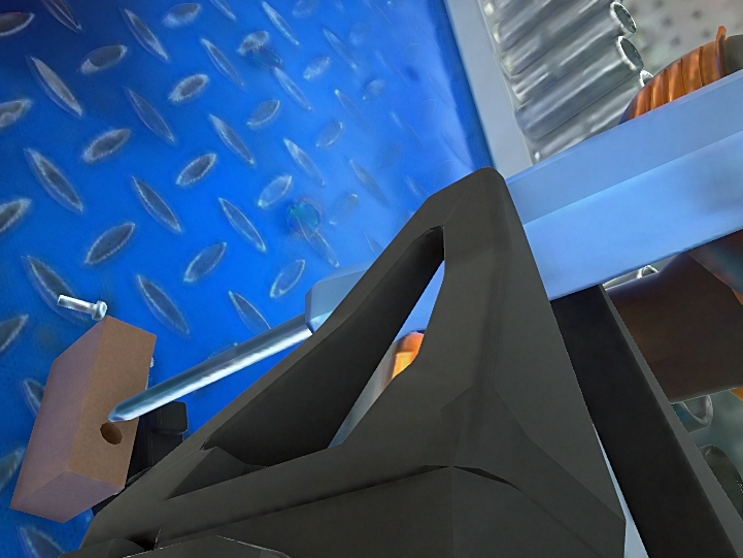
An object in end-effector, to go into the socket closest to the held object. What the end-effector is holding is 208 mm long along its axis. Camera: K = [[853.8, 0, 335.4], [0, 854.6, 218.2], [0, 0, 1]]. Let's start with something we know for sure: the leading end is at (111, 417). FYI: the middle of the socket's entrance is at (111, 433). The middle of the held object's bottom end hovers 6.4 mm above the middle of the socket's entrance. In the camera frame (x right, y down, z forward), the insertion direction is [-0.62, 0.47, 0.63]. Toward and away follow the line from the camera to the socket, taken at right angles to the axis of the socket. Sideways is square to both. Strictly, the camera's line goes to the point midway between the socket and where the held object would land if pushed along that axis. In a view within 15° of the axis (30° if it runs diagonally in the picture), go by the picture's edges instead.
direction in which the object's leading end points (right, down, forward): [-0.66, 0.36, 0.66]

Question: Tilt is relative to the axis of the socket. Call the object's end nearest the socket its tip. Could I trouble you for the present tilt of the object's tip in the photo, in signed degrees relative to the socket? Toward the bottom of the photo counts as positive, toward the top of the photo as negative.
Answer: -6°

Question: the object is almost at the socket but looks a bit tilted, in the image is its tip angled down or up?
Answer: its tip is angled up.

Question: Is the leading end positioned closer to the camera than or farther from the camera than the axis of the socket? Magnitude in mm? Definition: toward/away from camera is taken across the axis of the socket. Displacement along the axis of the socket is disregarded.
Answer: closer, 1 mm
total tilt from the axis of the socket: 7°
